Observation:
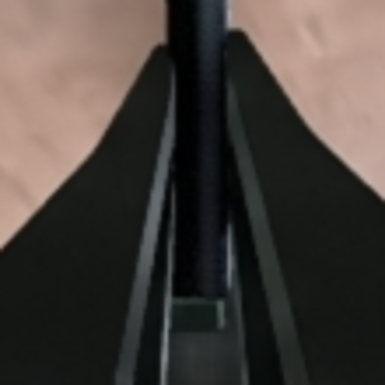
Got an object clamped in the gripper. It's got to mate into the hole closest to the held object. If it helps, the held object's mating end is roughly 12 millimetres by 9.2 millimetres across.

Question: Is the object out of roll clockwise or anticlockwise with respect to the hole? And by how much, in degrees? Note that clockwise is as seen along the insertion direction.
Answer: 8.5° clockwise
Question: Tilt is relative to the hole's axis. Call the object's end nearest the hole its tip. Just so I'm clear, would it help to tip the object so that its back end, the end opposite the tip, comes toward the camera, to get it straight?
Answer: Yes
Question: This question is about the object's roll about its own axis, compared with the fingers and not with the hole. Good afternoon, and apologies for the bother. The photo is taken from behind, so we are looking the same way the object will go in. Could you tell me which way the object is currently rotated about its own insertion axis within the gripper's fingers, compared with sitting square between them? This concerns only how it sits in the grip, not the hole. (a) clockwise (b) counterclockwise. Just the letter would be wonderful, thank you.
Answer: a
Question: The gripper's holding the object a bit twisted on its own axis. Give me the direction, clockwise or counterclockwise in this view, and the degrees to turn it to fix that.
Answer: Counterclockwise, 6.6°
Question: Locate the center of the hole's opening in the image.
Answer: [191, 290]
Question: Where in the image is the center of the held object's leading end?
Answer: [201, 279]
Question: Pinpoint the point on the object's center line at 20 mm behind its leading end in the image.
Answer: [199, 155]
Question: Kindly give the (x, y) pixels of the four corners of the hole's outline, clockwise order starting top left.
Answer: [160, 253], [219, 252], [225, 331], [160, 332]
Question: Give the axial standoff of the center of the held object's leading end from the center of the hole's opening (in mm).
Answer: 4
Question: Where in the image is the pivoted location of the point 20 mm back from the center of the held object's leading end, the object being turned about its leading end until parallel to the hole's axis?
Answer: [202, 207]
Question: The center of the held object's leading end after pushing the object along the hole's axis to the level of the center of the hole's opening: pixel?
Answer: [200, 291]
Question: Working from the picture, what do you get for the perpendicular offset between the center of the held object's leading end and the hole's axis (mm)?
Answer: 2
